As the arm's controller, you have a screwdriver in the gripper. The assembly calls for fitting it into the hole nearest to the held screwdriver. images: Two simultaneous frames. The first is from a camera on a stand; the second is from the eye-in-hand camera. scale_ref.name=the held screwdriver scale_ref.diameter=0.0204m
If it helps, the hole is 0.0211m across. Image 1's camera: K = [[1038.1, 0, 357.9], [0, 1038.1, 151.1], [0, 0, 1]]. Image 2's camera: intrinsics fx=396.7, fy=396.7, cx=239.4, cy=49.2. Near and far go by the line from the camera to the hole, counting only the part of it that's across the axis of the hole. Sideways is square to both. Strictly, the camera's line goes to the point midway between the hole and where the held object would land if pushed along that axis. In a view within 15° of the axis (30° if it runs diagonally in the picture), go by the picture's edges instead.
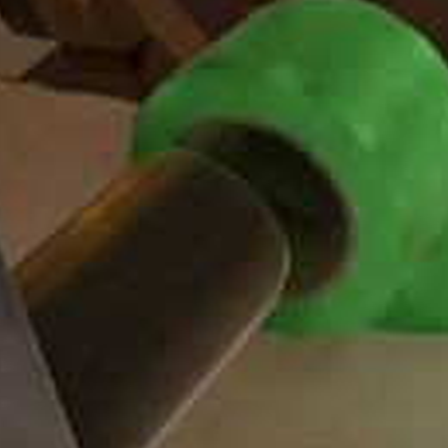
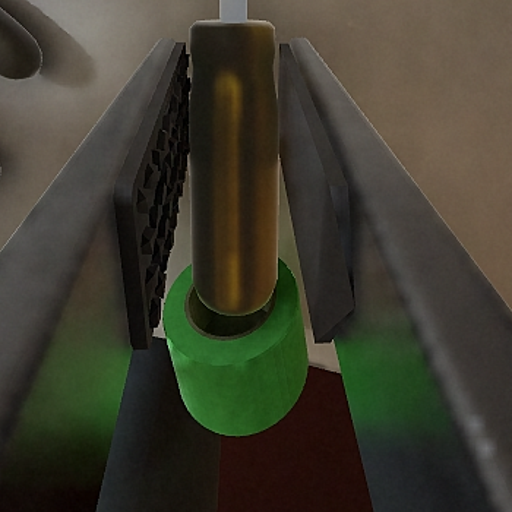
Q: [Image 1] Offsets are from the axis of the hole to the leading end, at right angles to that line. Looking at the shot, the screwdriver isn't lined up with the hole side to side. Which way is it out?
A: Left
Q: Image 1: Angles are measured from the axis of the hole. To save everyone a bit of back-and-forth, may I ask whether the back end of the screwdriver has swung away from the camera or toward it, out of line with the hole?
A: Away
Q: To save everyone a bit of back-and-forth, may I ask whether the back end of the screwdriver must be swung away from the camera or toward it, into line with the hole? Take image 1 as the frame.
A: Toward
